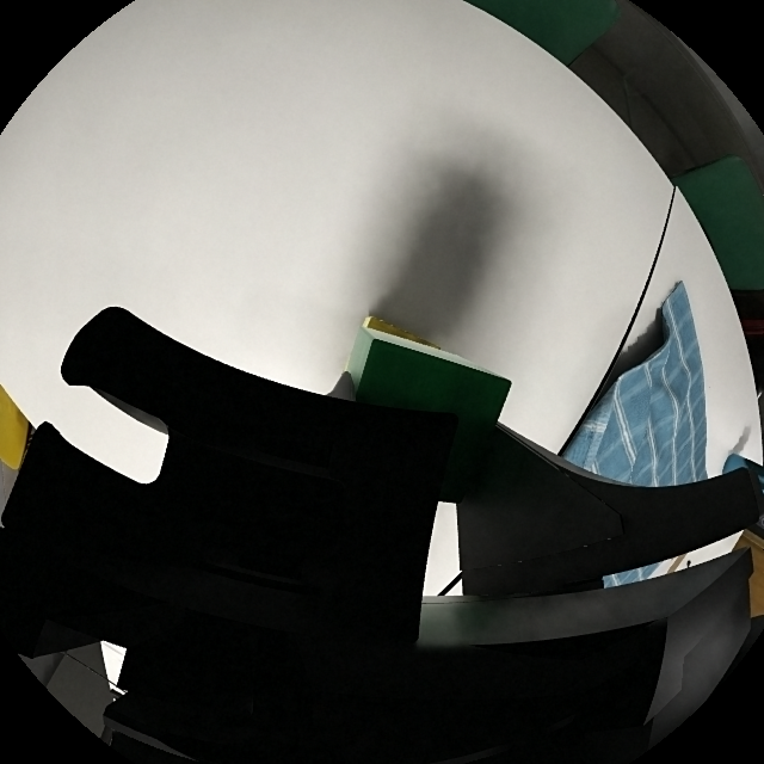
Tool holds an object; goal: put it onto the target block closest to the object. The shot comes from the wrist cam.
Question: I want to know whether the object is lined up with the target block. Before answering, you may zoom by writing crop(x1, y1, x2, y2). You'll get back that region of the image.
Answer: crop(270, 280, 490, 500)
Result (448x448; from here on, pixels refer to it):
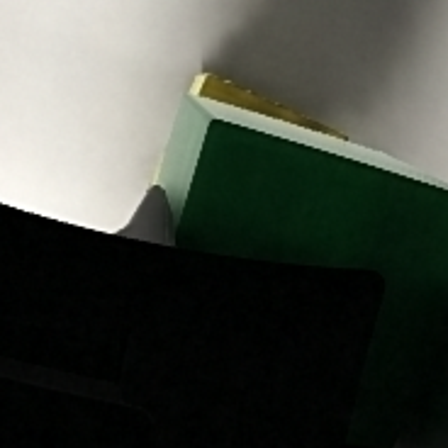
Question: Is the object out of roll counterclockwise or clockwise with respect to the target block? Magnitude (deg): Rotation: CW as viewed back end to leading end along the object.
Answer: Counterclockwise, 7°
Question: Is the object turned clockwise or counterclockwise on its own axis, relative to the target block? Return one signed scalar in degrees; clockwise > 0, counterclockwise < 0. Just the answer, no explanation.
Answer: -7
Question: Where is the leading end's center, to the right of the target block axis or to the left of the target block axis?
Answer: Left
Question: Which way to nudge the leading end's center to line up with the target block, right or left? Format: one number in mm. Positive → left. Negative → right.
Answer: -6
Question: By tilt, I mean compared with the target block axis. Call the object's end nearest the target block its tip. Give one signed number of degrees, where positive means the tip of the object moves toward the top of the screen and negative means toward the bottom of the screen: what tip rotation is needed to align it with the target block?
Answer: -3
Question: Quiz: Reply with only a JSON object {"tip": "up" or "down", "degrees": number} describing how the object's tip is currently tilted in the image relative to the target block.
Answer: {"tip": "up", "degrees": 3}
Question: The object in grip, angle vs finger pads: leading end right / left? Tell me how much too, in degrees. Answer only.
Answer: Left, 1°
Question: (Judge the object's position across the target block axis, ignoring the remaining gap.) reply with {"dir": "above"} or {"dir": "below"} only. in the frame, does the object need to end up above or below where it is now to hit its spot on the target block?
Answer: {"dir": "above"}
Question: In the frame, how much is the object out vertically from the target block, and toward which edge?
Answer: 3 mm, toward the bottom edge
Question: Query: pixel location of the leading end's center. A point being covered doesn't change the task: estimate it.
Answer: (255, 226)
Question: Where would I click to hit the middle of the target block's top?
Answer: (248, 178)
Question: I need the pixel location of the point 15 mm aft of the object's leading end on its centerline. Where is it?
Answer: (269, 246)
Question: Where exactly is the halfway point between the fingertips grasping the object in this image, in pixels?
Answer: (270, 230)
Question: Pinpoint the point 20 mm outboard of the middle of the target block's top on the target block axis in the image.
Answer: (258, 189)
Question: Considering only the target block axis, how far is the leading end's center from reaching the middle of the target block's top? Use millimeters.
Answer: Can't tell exactly from nearly end-on: roughly 40 to 61 mm. A side view would settle it.
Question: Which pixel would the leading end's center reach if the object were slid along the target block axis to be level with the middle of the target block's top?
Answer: (228, 186)
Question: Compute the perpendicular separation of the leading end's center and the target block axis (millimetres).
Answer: 7 mm
